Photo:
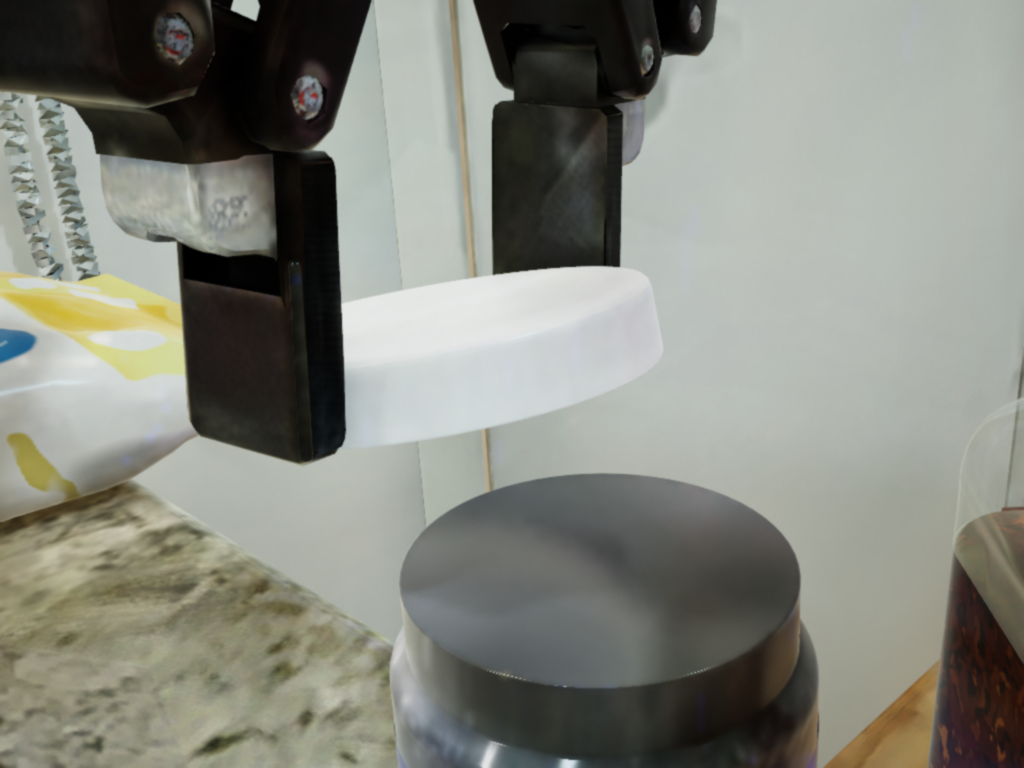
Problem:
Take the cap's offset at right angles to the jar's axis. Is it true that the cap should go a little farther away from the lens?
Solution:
No
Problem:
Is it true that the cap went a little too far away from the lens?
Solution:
Yes
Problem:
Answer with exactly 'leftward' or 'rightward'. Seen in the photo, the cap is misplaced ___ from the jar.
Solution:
leftward
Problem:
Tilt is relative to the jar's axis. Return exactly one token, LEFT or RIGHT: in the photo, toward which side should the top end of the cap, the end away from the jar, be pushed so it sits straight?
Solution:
RIGHT
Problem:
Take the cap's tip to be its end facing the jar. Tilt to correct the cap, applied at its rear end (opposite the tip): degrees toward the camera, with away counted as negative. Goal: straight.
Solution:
11°
